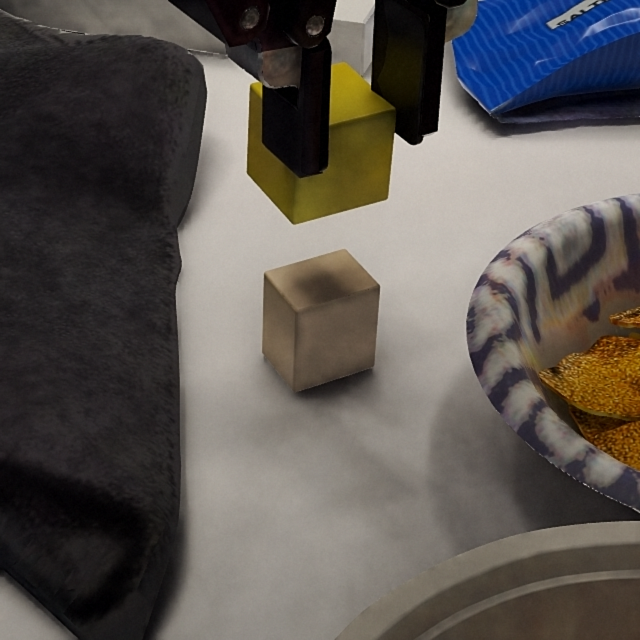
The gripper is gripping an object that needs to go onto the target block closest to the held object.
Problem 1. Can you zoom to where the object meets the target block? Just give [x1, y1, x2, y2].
[160, 110, 440, 390]
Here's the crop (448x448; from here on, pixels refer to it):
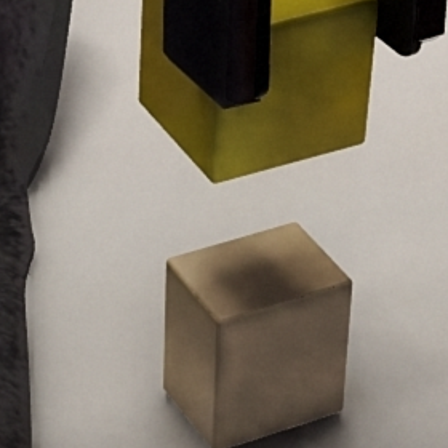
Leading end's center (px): [250, 123]
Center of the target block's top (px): [258, 268]
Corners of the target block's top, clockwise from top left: [162, 256], [296, 218], [356, 280], [219, 321]
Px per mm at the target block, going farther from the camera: 3.2
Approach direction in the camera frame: [-0.01, 0.81, 0.59]
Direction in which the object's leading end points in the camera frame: [-0.03, 0.80, 0.60]
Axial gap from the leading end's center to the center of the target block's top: 27.8 mm
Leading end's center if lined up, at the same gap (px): [260, 134]
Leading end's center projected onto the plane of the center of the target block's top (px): [249, 257]

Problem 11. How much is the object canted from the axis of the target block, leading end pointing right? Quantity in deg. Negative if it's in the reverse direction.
-1

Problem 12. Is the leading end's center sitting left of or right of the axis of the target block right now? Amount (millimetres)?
Left, 1.7 mm

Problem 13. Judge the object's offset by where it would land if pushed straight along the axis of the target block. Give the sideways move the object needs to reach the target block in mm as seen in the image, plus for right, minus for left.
+1.7 mm

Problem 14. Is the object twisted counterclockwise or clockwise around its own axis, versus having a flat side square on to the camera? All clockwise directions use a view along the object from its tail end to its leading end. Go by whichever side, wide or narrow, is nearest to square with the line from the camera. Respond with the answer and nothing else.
Counterclockwise

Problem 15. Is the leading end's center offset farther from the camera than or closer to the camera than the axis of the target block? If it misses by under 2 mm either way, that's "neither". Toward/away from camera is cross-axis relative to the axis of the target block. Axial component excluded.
Farther

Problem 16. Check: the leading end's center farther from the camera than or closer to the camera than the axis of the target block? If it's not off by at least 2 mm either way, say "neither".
Farther
